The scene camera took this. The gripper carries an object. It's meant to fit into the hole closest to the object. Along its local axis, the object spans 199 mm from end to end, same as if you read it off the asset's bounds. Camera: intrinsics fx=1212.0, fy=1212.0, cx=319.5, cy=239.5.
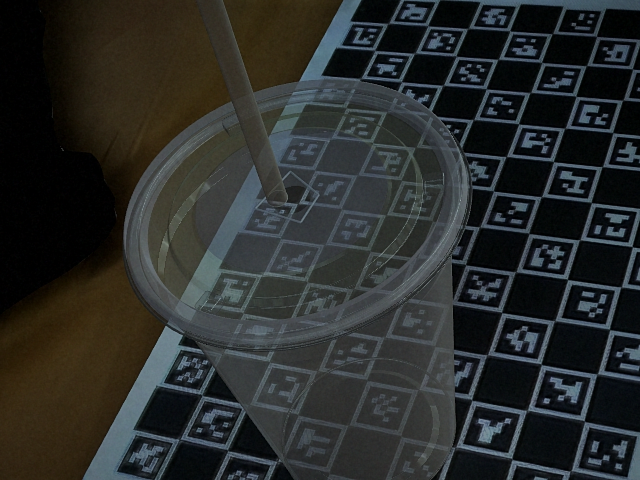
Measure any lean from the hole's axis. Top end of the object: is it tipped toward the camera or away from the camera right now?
toward
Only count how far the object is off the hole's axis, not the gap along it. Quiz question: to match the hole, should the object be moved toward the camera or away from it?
Away from it
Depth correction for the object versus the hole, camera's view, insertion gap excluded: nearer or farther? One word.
farther
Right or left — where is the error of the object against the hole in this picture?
Left
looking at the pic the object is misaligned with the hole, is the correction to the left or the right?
to the right
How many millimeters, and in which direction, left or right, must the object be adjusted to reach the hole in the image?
2.7 mm, right
